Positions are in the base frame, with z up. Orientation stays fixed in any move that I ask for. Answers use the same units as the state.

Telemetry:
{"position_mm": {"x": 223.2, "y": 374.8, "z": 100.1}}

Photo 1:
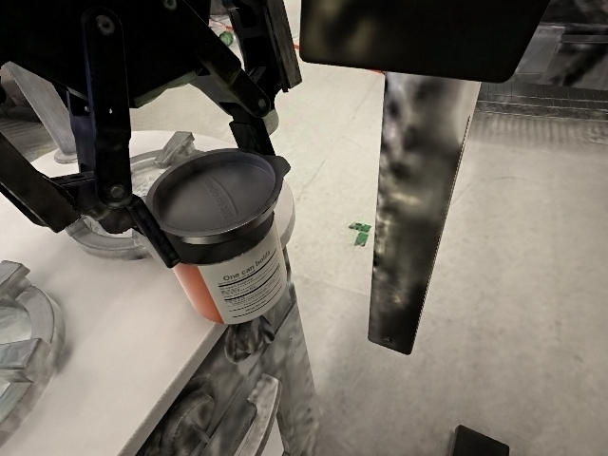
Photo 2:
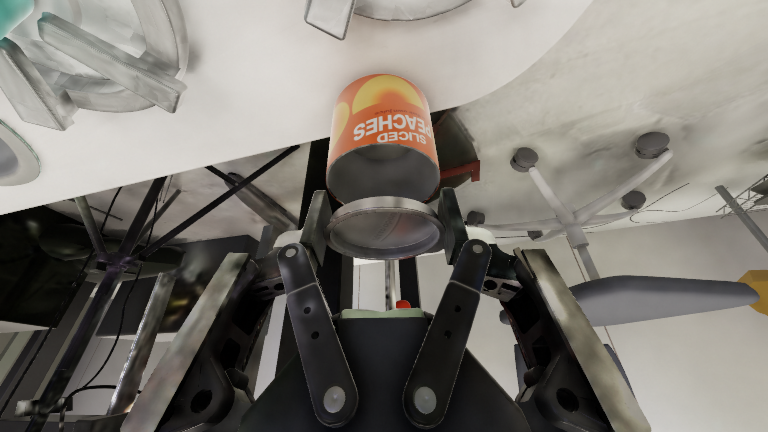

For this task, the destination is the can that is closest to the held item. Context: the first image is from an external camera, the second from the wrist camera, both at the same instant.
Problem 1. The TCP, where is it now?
{"x": 223.2, "y": 374.8, "z": 100.1}
